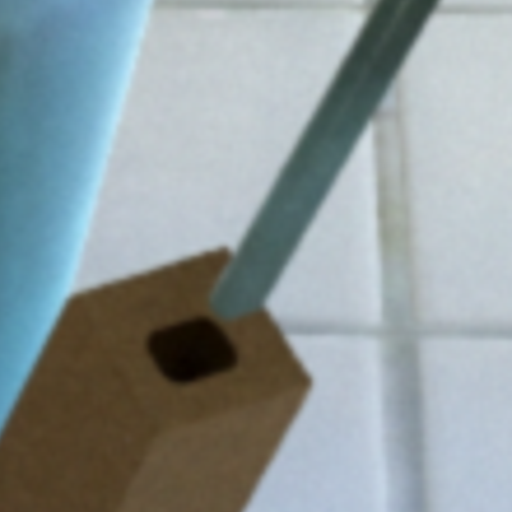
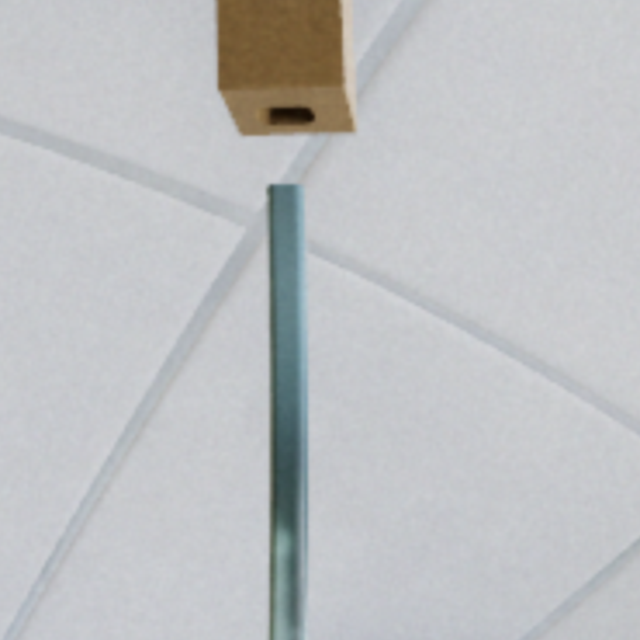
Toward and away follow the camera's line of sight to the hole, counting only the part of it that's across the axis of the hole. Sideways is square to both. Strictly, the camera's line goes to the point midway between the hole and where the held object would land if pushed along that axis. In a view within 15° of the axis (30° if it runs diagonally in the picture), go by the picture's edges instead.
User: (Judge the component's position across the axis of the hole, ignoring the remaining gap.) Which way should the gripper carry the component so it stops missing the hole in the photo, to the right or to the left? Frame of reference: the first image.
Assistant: It should carry it to the left.

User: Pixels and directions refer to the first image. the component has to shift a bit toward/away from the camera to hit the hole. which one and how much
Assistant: away, 1.5 mm

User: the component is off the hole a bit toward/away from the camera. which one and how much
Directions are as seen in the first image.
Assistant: toward, 1.5 mm

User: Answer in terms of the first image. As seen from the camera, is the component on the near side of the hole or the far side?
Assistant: near
